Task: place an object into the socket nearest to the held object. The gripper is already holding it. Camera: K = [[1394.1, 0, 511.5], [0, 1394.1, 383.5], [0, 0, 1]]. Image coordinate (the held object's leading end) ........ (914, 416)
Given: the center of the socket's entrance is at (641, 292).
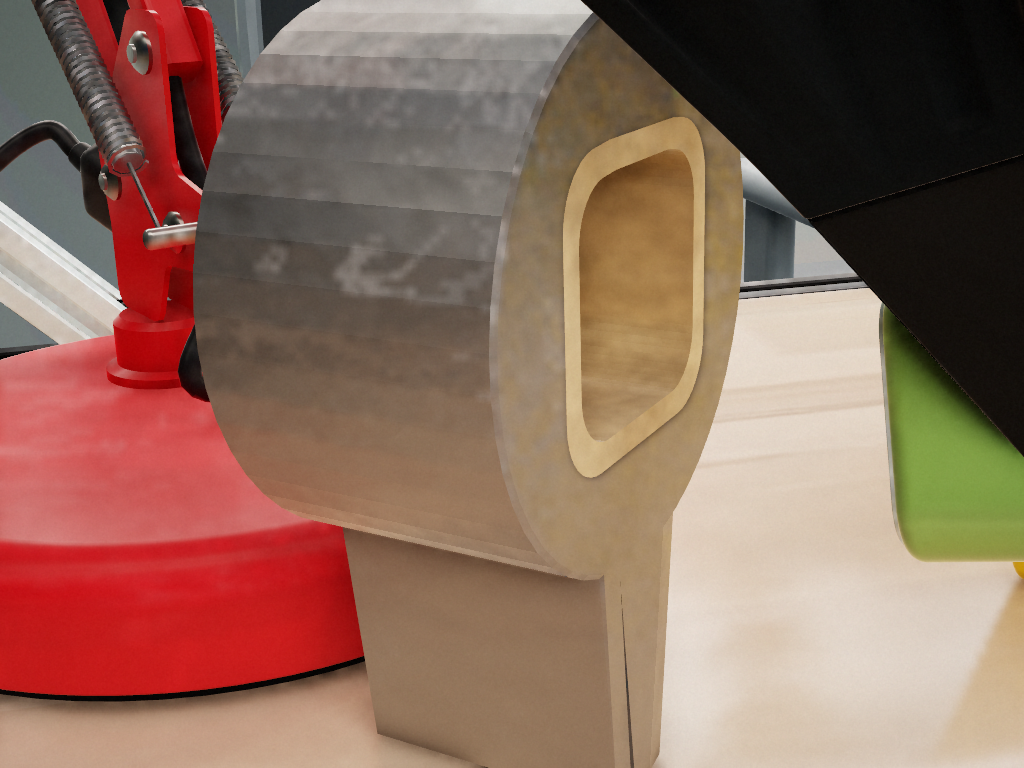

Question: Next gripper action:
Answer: Tilt the object's back end 12° toward the bottom of the picture, pivoting on its leading end. Roll it 16° anticlockwise, as seen from its back end. Move the object 11.0 mm toward the top of the picture and 1.7 mm away from the viewer. Then guide it straight in.
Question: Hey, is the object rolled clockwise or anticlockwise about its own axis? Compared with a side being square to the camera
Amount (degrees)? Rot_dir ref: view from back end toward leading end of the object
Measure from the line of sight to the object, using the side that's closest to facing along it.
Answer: Anticlockwise, 2°
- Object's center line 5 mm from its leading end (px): (958, 414)
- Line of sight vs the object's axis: 78°
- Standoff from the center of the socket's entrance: 37.2 mm
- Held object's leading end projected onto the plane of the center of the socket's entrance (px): (625, 375)
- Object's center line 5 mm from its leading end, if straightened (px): (957, 422)
